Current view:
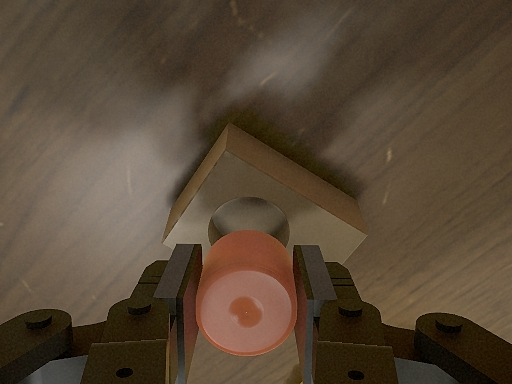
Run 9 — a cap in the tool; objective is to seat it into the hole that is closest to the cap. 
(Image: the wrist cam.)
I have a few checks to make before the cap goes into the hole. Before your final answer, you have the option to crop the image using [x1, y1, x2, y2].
[80, 100, 330, 350]
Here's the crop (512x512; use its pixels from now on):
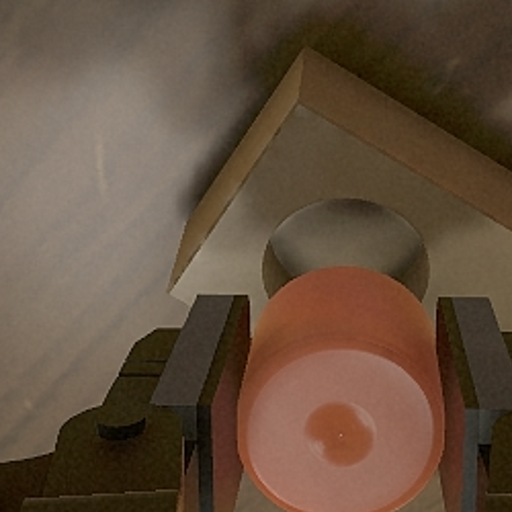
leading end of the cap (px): (344, 353)
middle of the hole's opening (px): (345, 272)
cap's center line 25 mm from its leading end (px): (340, 435)
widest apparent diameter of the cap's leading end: 186 px
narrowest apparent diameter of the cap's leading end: 171 px
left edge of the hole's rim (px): (261, 270)
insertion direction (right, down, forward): [0.00, -0.45, 0.89]
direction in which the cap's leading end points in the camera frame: [0.01, -0.27, 0.96]
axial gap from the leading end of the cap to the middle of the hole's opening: 25.9 mm
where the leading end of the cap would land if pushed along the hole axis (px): (346, 262)
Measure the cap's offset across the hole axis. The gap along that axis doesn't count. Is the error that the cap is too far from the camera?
No
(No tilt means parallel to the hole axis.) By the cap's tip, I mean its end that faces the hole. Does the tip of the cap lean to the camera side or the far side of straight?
It leans to the far side, by 11.4°.
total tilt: 11.4°
